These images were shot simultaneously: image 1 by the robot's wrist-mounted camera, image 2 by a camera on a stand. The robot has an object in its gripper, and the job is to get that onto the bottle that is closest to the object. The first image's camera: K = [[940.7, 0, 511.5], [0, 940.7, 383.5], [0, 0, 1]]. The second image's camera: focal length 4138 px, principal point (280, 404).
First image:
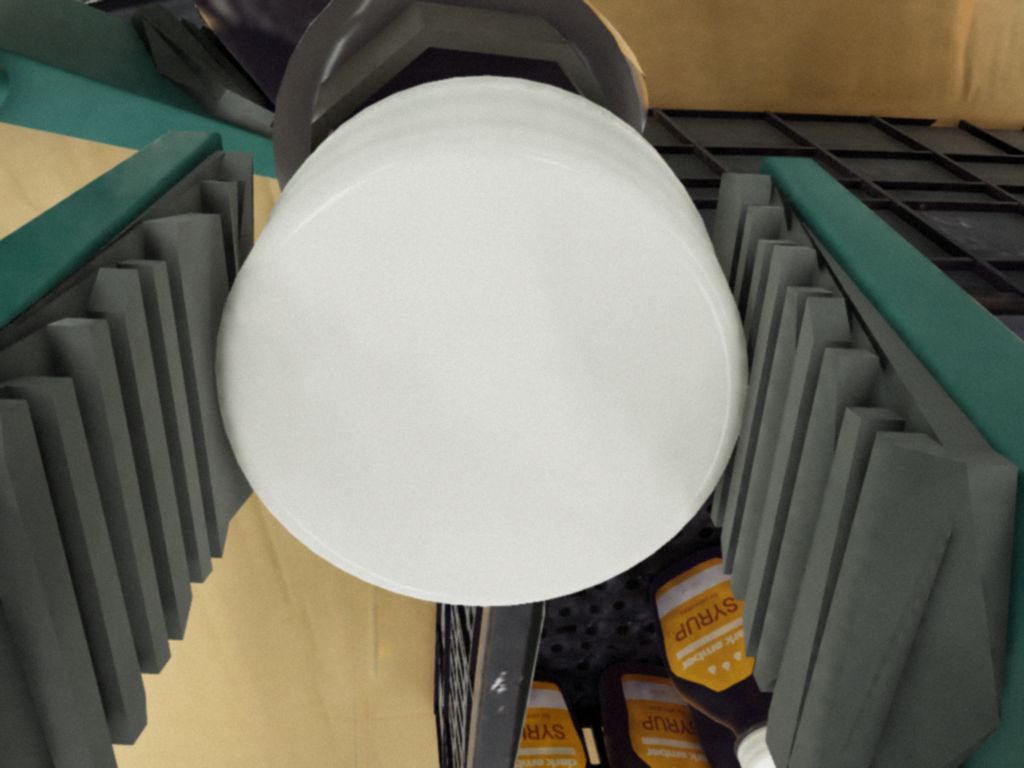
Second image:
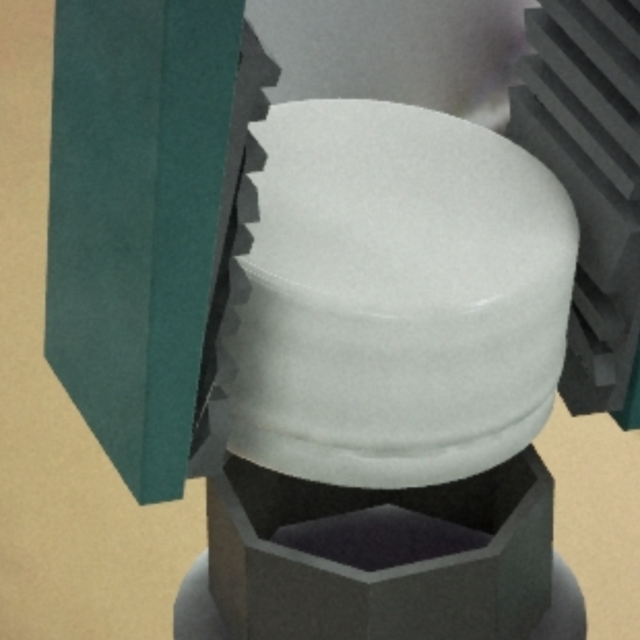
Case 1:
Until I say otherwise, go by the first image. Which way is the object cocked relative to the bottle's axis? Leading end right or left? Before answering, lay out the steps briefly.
Leading end at (487, 298)
10 mm back along its center line: (485, 352)
If it were straight, that would be at (500, 352)
The difference has a component of 14.7 px left
At about 13.19 px/mm, that's 14.7 / 13.19 = 1.1 mm
Its rear end leans asin(1.1 / 10) = 6° that way, so its leading end points right
=> right
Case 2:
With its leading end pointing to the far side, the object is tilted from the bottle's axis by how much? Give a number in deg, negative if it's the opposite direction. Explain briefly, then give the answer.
If it were straight, the object would be seen about 25° from end-on
It's seen about 24° from end-on
Its rear end leans 25 - 24 = 1° to the near side, so its leading end points to the far side
=> +1
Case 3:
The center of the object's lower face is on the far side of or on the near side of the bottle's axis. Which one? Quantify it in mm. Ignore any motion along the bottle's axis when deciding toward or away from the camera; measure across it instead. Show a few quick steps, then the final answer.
The first image: leading end at (487, 298), bottle at (479, 208)
The second image: leading end at (353, 372), bottle at (378, 472)
Let g be the gap along the axis, d the offset away from the first image's camera, and s the offset to the right in the first image
s ≈ -1.1 mm
In the first image it looks 7.4 mm out along the axis: 0.34 g + 0.94 d + 0.02 s = 7.4
In the second image it looks 9.0 mm out along the axis: 0.79 g + 0.48 d - 0.39 s = 9.0
Solving: g = 7.8 mm, d = 5.1 mm
=> 5.1 mm to the far side
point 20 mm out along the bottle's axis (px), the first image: (503, 301)
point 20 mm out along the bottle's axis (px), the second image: (380, 292)
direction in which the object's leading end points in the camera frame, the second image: [-0.10, 0.82, 0.56]
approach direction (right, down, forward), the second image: [0.00, 0.80, 0.60]
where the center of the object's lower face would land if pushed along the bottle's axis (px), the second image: (352, 440)
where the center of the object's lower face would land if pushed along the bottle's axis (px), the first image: (479, 263)
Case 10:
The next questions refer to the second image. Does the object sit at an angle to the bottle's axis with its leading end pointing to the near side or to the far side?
near side
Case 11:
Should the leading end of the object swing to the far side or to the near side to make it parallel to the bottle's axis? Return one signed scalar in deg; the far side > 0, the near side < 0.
+3
